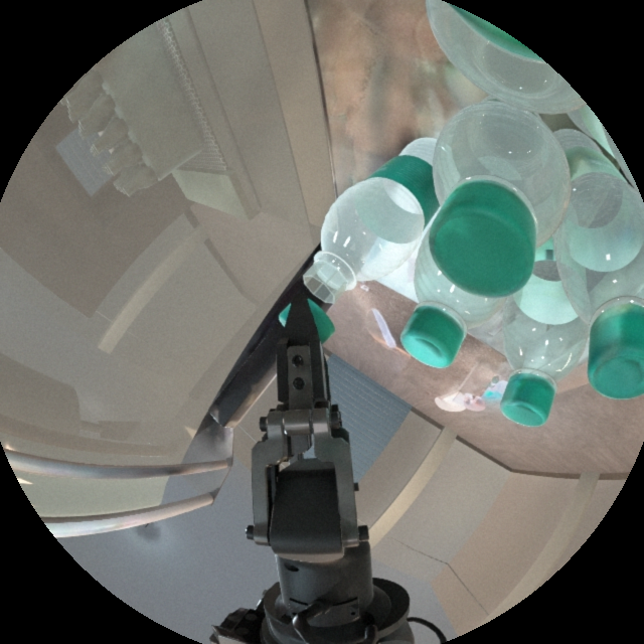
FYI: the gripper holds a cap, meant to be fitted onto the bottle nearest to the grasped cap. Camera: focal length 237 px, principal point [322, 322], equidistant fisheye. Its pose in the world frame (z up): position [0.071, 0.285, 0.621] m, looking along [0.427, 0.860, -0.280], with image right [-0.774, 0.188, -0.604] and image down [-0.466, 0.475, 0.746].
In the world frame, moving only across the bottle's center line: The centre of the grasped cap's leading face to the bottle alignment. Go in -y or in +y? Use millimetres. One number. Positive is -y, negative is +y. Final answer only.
7
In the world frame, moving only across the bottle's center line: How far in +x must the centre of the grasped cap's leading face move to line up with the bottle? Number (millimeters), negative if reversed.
5
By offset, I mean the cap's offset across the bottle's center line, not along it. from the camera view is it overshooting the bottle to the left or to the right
to the right
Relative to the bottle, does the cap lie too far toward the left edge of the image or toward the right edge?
It lies too far toward the right edge.
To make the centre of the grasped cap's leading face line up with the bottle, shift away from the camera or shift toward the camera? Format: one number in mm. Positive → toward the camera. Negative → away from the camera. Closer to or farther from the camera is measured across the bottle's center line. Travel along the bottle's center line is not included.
4
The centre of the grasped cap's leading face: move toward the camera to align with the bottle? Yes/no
Yes
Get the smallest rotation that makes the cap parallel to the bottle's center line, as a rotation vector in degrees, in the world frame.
[-2, -5, 0]
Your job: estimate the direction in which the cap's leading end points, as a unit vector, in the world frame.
[-0.08, 0.03, -1.00]
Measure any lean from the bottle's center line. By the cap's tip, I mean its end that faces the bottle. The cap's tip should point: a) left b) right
a
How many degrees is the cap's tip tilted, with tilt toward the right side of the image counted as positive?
5°
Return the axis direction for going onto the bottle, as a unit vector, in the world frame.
[0.00, 0.00, -1.00]
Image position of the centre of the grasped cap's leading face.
[316, 314]
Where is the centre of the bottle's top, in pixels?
[318, 289]
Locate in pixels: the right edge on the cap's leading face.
[334, 332]
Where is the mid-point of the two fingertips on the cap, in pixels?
[304, 306]
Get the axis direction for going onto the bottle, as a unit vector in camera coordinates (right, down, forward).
[0.60, -0.75, 0.28]
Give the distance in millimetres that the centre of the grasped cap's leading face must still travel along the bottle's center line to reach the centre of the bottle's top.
12 mm
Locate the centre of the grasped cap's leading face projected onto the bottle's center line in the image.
[306, 303]
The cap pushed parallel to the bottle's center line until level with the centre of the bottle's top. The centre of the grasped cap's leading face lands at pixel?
[327, 300]
